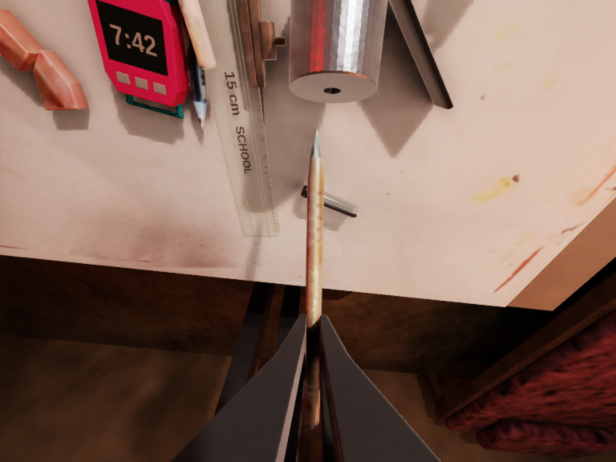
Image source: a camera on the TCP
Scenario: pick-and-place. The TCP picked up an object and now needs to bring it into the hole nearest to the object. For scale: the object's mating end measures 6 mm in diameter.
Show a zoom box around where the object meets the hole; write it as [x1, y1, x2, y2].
[230, 60, 400, 230]
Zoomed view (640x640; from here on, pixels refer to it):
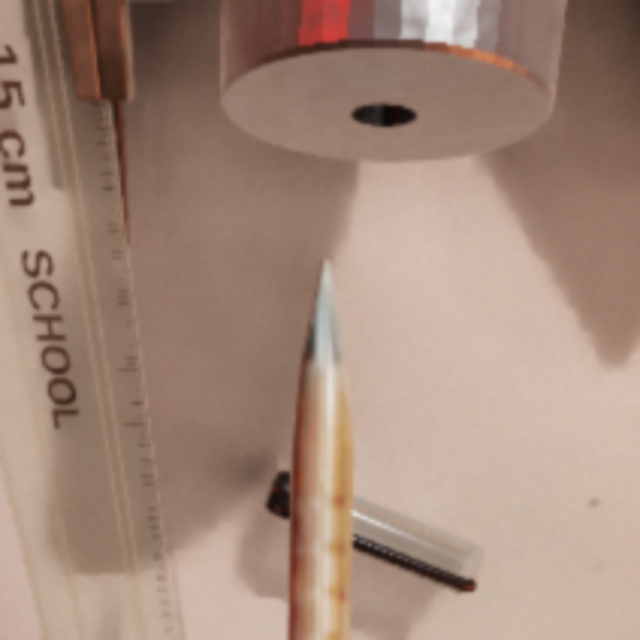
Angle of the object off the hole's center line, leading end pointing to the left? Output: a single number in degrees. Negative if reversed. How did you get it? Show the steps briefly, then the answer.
Leading end at (325, 261)
30 mm back along its center line: (320, 523)
If it were straight, that would be at (311, 522)
The difference has a component of 10.1 px to the right
At about 8.24 px/mm, that's 10.1 / 8.24 = 1.2 mm
Its back end leans asin(1.2 / 30) = 2° that way, so its leading end points to the left
So: +2
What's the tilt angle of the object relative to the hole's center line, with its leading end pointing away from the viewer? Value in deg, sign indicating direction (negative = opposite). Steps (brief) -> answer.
If it were straight, the object would be seen about 81° from end-on
It's seen about 69° from end-on
Its back end leans 81 - 69 = 12° toward the viewer, so its leading end points away from the viewer
So: +12
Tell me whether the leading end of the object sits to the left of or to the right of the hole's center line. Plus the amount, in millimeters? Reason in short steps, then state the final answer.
Leading end at (325, 261), hole at (383, 115)
Gap along the axis ≈ 15.1 mm
Pushed straight in, it lands at (333, 112)
Its miss has a component of 50.4 px to the left
Scale that way ≈ 9.08 px/mm
Offset = 50.4 / 9.08 = 5.6 mm
So: 5.6 mm left
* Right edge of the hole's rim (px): (416, 116)
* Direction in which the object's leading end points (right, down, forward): [0.02, -1.00, -0.07]
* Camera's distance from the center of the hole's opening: 10.8 cm
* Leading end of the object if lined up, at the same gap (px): (373, 264)
